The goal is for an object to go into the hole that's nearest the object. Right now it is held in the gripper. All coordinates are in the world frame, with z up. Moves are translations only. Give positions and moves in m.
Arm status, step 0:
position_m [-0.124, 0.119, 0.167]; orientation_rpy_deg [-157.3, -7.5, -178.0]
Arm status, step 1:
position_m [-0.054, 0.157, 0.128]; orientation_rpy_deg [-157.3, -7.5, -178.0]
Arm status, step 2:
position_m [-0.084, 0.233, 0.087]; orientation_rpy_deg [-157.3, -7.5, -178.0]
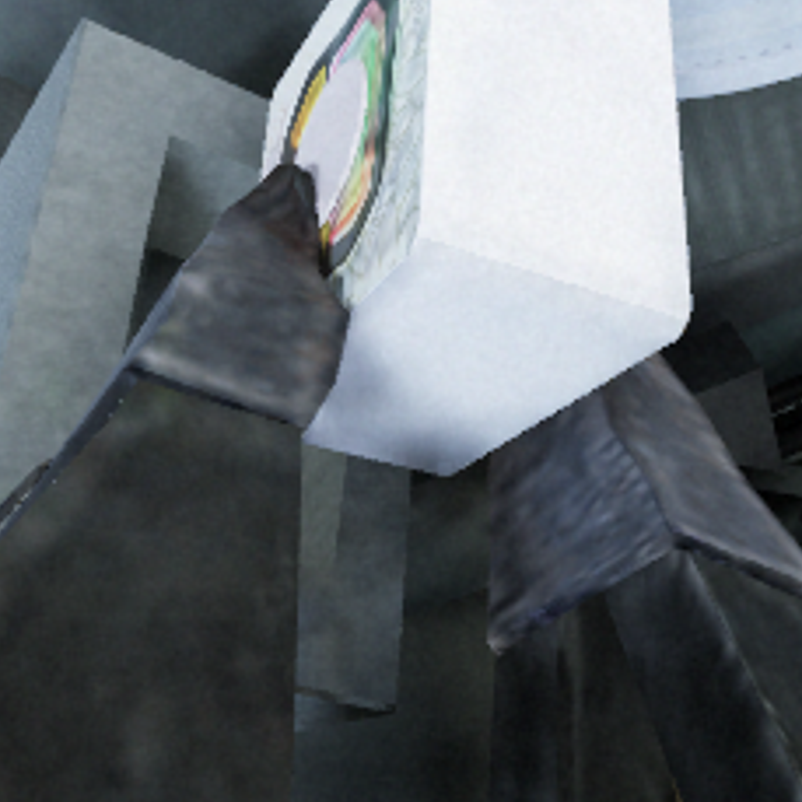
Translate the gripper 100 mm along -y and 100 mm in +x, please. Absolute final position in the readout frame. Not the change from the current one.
[0.016, 0.133, 0.087]
